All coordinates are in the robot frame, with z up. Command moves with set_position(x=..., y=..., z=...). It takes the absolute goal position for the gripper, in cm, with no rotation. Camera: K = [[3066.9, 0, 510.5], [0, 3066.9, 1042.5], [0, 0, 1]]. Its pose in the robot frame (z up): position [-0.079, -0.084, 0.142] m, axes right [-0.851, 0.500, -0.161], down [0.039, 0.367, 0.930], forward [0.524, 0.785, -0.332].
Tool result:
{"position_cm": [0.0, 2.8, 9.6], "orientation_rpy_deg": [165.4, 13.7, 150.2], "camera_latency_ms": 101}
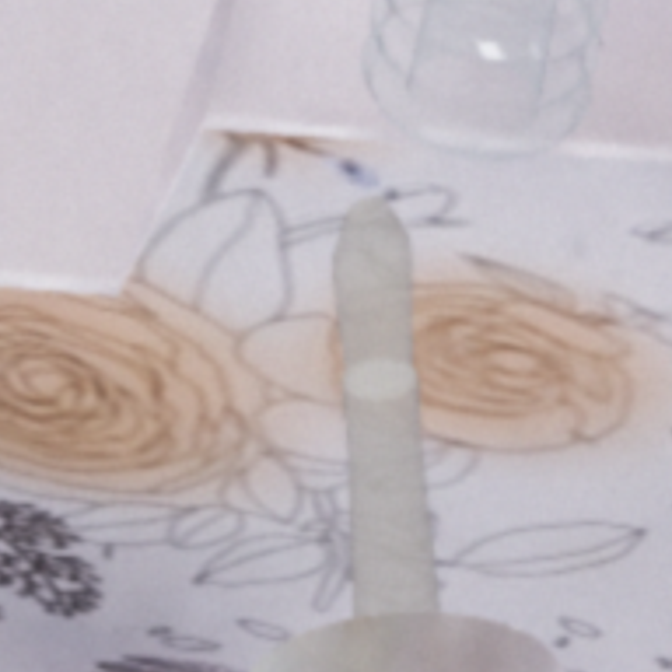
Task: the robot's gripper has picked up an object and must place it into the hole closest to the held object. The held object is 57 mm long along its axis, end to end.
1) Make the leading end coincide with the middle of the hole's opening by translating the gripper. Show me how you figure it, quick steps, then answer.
Now at [0.0, 2.8, 9.6]
Move by [-0.6, -0.1, -0.4]
x: 0.0 - 0.6 = -0.6
y: 2.8 - 0.1 = 2.7
z: 9.6 - 0.4 = 9.2
Answer: set_position(x=-0.6, y=2.7, z=9.2)
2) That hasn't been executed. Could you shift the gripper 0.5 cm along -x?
set_position(x=-0.5, y=2.8, z=9.6)
